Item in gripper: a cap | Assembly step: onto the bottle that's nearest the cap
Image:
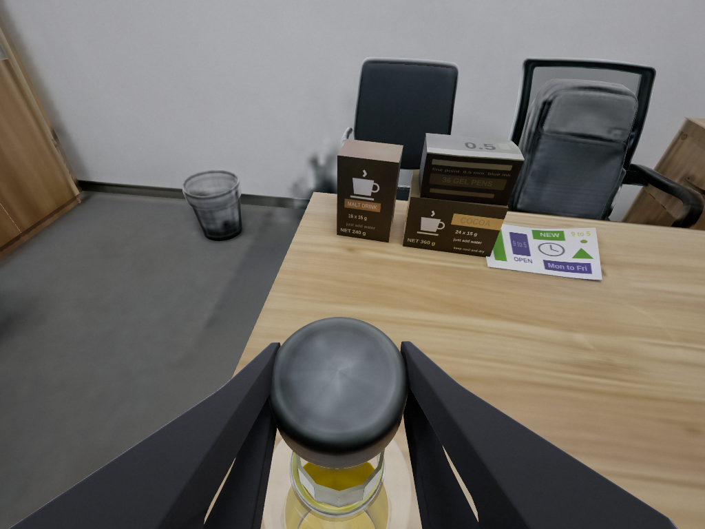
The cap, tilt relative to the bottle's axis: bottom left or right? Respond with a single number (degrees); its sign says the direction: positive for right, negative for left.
+1
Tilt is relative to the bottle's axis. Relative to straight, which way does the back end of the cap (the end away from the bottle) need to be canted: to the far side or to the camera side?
Far side
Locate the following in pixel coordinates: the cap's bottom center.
(338,396)
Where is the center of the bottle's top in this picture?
(340,442)
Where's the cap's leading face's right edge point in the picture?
(403,397)
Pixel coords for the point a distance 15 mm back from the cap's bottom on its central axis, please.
(338,375)
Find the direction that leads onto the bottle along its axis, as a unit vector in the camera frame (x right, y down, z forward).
[-0.04, 0.76, 0.65]
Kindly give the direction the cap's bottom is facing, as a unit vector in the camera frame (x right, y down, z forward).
[-0.02, 0.69, 0.73]
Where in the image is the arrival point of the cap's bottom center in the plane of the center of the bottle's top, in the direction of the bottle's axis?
(338,442)
